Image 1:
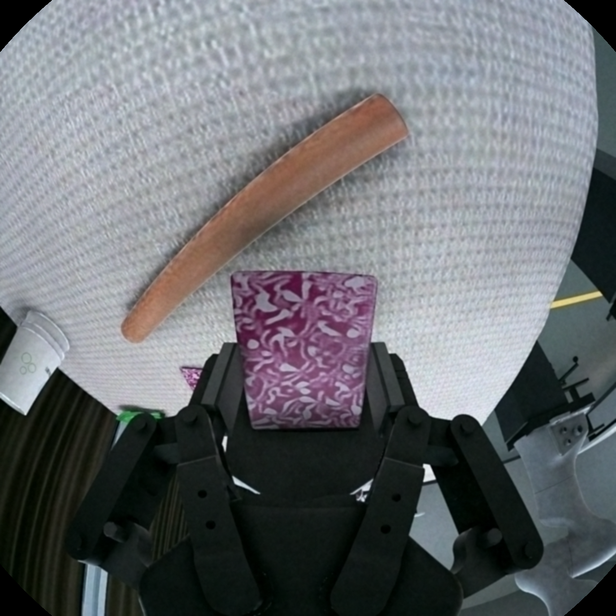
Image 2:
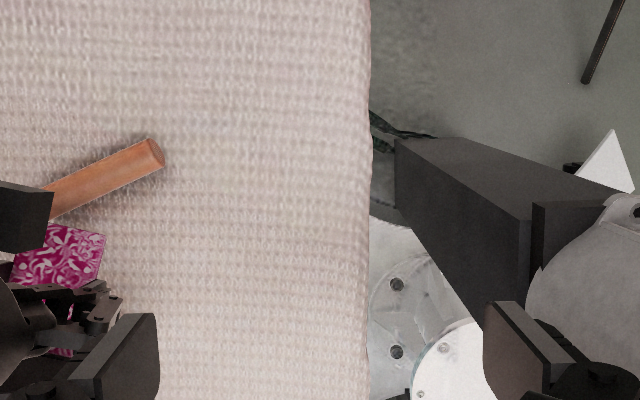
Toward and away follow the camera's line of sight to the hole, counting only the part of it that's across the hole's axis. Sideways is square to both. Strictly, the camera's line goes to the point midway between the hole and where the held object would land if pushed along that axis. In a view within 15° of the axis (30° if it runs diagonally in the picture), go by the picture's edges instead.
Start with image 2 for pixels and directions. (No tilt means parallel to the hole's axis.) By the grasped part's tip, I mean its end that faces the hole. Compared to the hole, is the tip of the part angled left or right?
Left.
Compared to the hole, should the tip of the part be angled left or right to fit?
Right.
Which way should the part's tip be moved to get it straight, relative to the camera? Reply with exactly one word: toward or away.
away
